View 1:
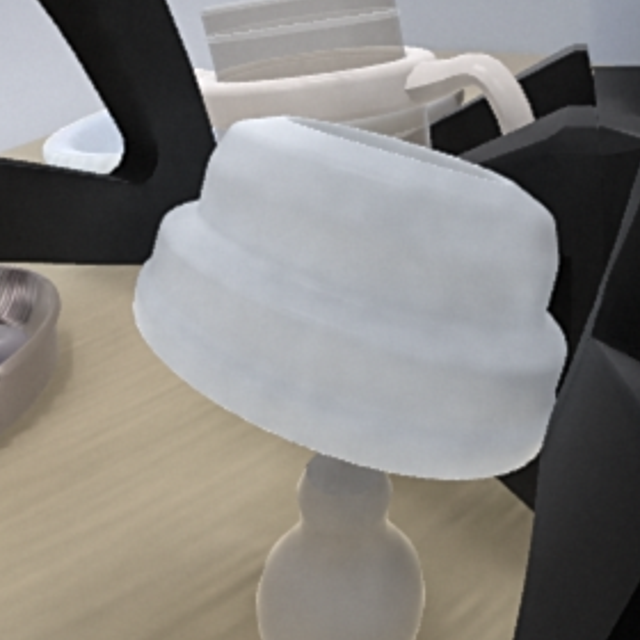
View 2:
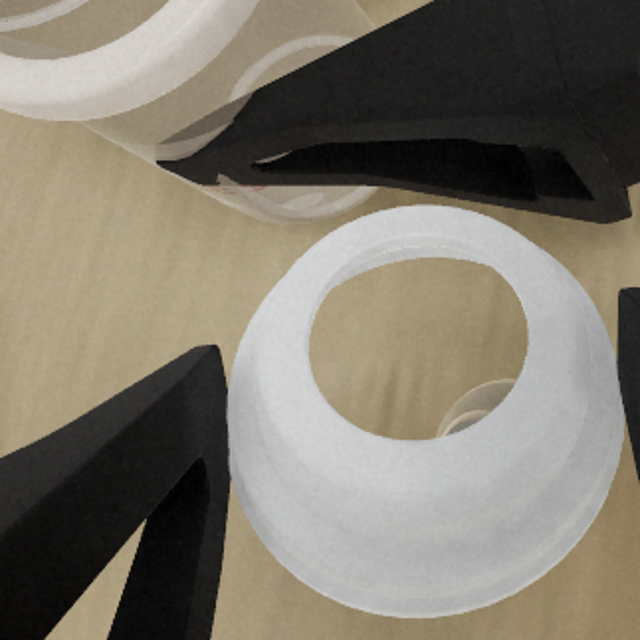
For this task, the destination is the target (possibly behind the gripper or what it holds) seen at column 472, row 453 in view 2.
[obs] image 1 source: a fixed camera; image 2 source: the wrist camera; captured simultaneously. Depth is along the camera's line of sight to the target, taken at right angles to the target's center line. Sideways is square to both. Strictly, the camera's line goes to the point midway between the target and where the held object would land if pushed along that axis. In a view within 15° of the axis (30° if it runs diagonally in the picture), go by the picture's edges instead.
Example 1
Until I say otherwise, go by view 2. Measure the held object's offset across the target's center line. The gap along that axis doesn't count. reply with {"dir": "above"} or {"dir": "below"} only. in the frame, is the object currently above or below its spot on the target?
{"dir": "above"}

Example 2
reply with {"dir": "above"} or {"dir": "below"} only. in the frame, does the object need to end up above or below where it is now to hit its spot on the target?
{"dir": "below"}

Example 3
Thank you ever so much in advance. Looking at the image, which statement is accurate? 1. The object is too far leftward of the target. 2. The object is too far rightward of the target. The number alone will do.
1

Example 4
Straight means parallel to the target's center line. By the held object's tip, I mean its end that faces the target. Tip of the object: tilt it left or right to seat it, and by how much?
Right by 12°

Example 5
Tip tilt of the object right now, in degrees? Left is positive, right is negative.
+12°

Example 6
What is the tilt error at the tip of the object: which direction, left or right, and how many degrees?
Left, 12°

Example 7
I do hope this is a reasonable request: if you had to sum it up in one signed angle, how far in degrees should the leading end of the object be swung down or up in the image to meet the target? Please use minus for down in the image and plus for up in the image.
+17°
